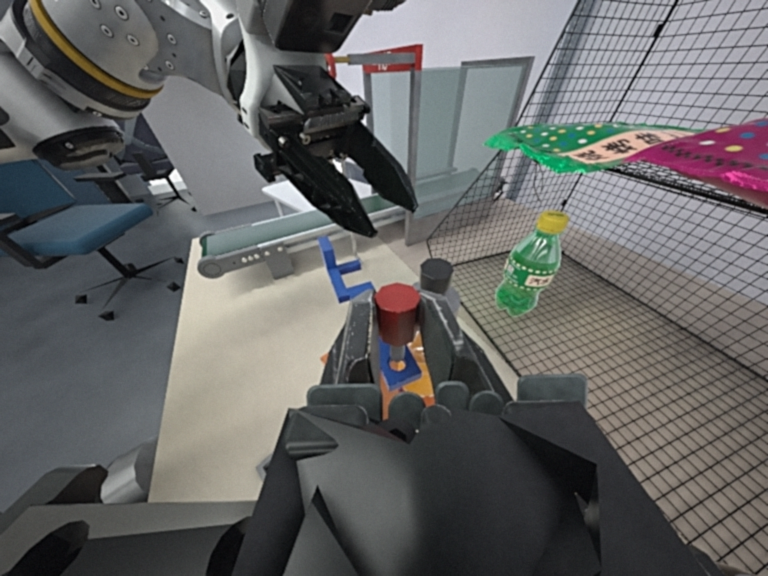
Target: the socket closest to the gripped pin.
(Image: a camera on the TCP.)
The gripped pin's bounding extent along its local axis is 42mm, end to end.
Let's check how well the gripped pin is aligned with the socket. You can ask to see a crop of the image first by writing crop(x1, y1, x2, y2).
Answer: crop(340, 300, 440, 400)
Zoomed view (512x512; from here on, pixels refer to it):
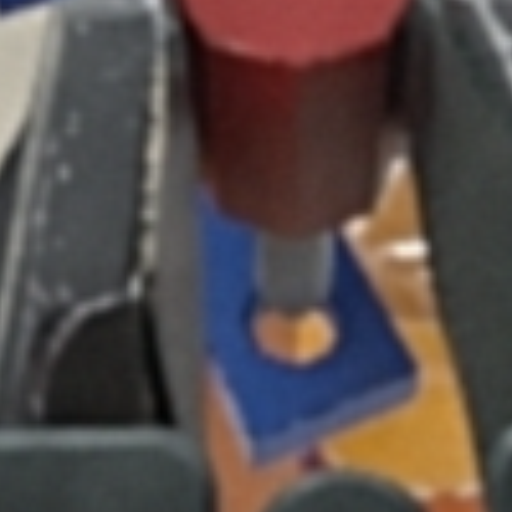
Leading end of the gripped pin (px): (292, 304)
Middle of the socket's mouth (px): (294, 316)
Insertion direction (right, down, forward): [0.03, 0.73, 0.68]
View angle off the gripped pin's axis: 34 deg
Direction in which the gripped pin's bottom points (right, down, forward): [0.03, 0.78, 0.62]
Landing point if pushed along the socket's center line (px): (292, 317)

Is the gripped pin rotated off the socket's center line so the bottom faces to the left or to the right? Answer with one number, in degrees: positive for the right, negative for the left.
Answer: 0

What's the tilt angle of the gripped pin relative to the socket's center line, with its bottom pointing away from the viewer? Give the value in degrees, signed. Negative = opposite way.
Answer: -5

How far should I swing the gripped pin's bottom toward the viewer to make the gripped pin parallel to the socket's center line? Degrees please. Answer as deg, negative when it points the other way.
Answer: -5
